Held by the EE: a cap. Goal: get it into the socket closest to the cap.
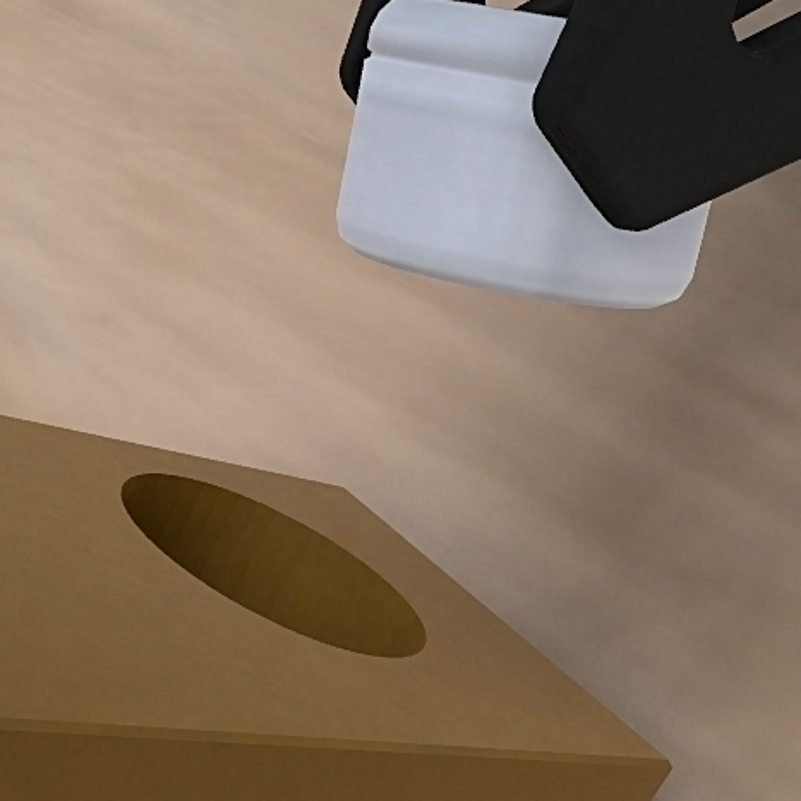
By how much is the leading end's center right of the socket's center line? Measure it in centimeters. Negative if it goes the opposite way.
+0.64
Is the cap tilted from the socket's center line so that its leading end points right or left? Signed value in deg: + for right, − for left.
+17.2
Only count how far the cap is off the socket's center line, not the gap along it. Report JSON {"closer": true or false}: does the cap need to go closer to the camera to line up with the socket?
{"closer": false}
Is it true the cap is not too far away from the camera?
Yes
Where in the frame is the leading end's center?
[505, 275]
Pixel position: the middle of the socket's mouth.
[275, 561]
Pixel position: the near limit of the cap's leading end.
[498, 294]
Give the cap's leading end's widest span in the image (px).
349 px
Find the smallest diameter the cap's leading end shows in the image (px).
37 px
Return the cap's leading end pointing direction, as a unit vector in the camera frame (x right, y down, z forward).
[-0.16, 0.91, 0.38]
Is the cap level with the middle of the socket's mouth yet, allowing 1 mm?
no
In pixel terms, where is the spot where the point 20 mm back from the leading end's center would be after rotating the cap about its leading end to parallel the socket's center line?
[621, 65]
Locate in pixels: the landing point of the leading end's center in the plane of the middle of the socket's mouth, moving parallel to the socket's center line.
[323, 605]
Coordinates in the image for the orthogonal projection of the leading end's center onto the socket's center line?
[448, 237]
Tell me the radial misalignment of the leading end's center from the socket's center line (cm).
0.83 cm
